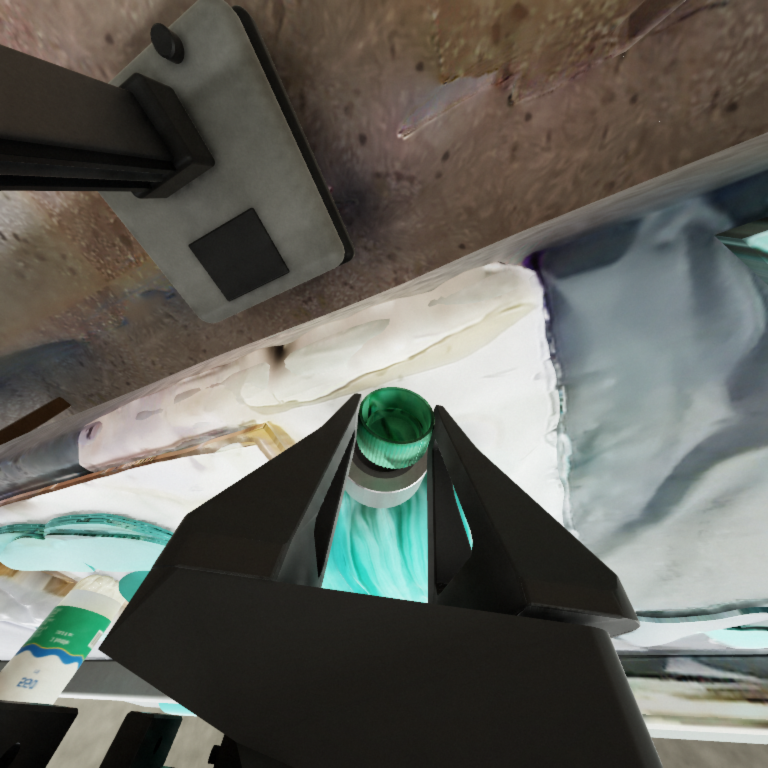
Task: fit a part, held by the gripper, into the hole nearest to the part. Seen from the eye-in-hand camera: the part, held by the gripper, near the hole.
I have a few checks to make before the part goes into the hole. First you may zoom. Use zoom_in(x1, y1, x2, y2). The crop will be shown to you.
zoom_in(260, 340, 480, 560)
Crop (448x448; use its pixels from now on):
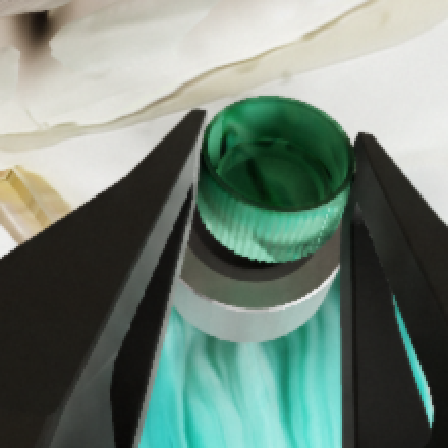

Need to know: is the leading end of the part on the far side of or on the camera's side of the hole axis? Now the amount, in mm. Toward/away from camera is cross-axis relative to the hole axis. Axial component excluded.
Camera's side, 11.9 mm

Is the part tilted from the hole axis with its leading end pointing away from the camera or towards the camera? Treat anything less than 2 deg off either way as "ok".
Towards

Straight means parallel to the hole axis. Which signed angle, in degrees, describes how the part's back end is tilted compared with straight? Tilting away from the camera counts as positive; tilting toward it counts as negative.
+9°

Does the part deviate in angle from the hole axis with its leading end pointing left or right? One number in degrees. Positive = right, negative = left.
0
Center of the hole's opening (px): (253, 209)
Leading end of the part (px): (268, 200)
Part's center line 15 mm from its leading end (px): (277, 154)
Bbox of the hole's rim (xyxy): [191, 156, 313, 268]
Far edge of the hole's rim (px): (262, 157)
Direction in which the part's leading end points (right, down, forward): [-0.11, 0.74, 0.67]
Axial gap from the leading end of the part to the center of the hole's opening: 28.3 mm
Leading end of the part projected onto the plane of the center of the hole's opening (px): (257, 252)
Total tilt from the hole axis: 9 deg
